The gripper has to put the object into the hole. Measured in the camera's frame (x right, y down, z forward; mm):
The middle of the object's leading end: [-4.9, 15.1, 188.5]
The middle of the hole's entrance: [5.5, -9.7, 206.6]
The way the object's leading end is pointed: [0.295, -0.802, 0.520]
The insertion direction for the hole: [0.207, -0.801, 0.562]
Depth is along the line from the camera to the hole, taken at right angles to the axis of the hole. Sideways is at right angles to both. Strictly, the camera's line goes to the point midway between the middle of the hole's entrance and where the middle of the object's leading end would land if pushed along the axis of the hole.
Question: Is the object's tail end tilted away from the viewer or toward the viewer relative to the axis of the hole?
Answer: Away

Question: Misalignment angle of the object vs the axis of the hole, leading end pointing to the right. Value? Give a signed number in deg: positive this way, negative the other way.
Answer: 5

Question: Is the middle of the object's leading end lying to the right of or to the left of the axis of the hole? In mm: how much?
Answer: 3.9 mm left
